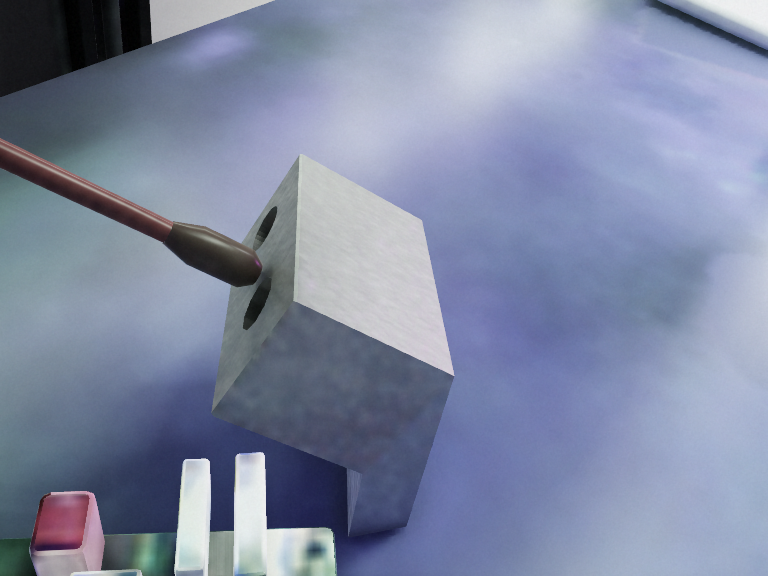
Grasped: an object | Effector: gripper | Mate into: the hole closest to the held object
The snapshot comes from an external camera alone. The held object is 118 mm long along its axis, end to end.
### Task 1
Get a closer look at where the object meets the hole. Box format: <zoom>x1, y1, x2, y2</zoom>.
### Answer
<zoom>110, 160, 320, 370</zoom>
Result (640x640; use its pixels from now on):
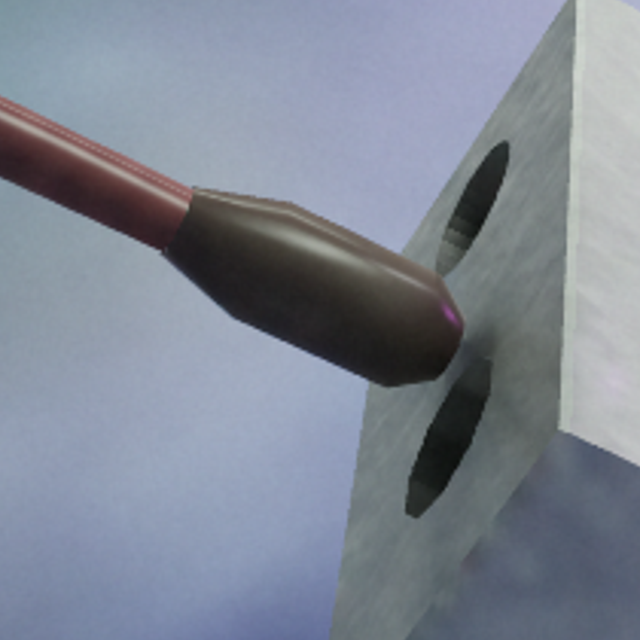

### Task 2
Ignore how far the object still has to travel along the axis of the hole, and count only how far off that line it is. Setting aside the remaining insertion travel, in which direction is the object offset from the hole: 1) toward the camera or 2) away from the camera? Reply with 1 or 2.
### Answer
2

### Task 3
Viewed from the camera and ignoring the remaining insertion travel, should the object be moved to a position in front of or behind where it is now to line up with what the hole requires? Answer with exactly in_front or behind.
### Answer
in_front
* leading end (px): (448,348)
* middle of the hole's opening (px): (448,436)
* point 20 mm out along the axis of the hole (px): (168,307)
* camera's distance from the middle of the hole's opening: 15.9 cm
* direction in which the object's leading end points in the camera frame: [0.83, 0.41, 0.38]
